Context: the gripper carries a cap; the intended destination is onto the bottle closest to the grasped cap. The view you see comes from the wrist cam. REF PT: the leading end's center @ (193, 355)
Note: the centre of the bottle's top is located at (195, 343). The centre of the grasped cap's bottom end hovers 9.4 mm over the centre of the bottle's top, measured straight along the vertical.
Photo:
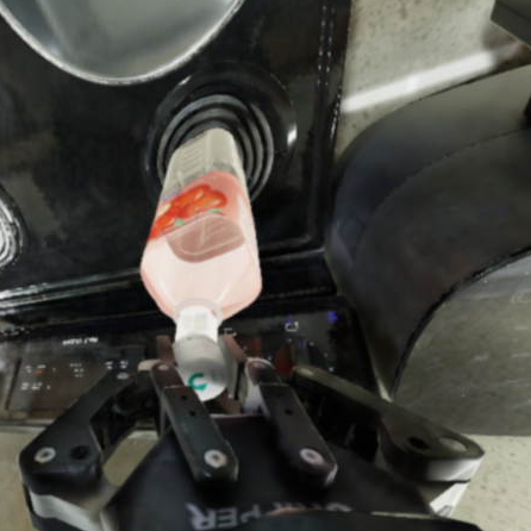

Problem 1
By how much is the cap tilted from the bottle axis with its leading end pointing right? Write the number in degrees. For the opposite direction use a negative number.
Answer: -12

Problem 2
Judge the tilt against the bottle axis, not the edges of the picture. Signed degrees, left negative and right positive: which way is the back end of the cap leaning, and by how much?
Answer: +12°

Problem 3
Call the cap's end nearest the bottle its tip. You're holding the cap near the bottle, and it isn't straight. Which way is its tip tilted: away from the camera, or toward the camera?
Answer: away

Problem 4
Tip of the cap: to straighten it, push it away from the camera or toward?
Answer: Toward
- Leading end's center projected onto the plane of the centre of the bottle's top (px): (194, 343)
